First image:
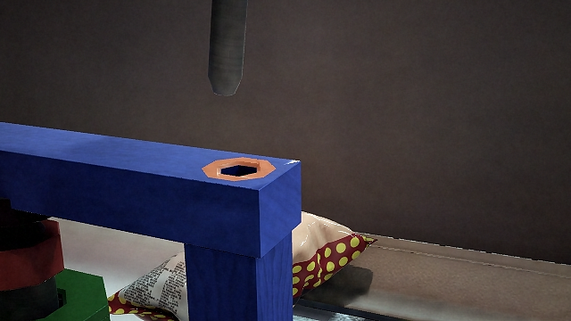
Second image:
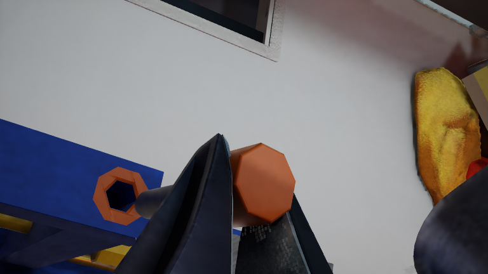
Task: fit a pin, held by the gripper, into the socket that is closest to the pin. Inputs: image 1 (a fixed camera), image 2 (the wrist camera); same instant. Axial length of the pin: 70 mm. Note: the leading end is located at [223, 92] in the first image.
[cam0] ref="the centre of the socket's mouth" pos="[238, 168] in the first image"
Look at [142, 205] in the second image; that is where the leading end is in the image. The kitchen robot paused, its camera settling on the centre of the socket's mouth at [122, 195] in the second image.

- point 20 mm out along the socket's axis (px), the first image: [236, 106]
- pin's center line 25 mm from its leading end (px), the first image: [229, 7]
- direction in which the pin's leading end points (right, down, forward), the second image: [-0.61, 0.18, 0.77]
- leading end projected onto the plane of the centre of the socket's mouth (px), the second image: [118, 215]
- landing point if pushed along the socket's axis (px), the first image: [227, 176]

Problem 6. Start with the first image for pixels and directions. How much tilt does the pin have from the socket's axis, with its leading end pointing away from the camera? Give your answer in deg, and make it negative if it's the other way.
5

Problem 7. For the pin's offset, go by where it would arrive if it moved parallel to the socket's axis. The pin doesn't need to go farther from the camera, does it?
Yes, it does.

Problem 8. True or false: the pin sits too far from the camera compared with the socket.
False

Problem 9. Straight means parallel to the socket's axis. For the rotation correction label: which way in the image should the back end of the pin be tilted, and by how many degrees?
Left, 6°

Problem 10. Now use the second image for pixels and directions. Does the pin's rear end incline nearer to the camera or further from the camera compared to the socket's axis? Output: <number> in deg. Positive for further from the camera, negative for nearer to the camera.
5
